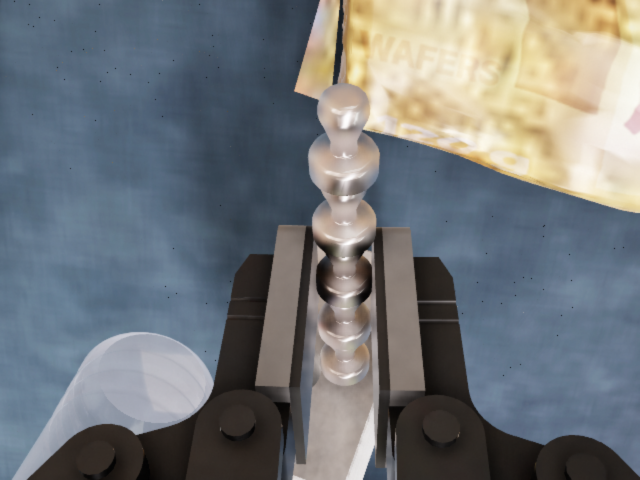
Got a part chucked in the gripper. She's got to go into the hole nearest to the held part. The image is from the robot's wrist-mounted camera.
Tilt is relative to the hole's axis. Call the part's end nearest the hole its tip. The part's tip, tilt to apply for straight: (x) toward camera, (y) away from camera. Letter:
y

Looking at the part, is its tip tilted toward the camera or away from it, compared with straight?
toward

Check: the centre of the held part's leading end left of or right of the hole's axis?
Right

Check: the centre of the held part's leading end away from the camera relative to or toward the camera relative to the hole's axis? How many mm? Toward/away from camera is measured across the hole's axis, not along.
5 mm toward

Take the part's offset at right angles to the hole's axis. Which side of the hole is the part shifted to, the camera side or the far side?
The camera side, 5 mm.
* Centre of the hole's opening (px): [292, 366]
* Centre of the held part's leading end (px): [344, 365]
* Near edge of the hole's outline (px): [294, 395]
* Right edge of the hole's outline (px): [321, 363]
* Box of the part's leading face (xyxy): [320, 343, 369, 387]
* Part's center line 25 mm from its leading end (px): [344, 304]
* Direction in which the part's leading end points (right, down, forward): [0.03, 0.62, 0.79]
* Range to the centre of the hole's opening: 18.0 cm

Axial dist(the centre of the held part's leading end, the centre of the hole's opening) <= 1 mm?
No
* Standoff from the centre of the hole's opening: 10 mm
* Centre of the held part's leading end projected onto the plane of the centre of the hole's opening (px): [345, 380]
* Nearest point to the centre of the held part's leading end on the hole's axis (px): [289, 350]
